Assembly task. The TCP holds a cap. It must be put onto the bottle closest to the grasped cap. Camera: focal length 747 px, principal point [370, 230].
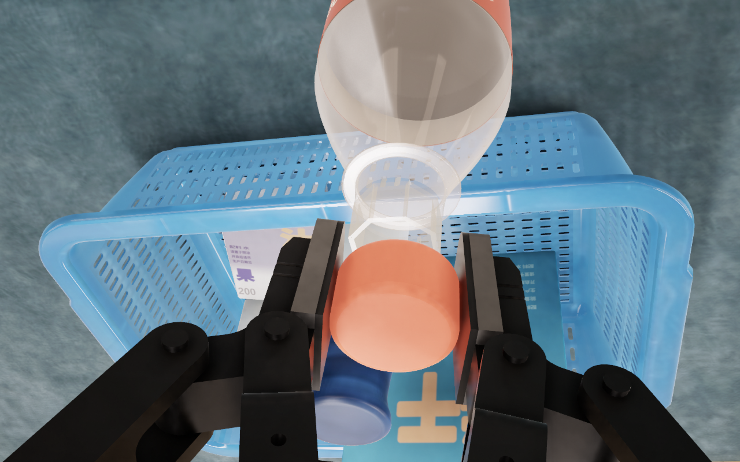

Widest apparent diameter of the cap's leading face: 121 px
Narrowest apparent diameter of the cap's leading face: 86 px
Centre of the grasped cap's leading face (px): [398, 281]

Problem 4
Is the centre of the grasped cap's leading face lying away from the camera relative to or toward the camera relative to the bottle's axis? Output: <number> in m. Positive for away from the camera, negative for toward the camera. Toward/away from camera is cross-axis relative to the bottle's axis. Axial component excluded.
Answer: -0.0032

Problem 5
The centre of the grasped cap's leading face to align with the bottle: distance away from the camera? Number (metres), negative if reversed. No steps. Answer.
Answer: +0.0032
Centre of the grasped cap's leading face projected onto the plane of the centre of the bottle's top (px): [401, 240]
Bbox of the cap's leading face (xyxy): [338, 235, 459, 323]

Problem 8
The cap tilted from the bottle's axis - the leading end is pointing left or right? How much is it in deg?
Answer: 0.0°
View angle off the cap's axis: 44.6°

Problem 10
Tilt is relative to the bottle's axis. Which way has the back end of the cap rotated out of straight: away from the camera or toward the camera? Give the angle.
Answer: Toward the camera, 6.9°

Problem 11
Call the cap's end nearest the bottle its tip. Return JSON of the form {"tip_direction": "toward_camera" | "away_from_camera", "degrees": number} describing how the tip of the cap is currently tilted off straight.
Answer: {"tip_direction": "away_from_camera", "degrees": 6.9}

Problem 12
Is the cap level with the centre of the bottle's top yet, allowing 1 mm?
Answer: No
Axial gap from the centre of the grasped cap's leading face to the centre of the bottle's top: 0.0134 m
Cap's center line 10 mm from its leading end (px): [395, 312]
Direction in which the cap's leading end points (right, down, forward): [0.09, -0.65, 0.76]
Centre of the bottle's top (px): [394, 248]
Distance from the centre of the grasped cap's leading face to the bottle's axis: 0.0036 m
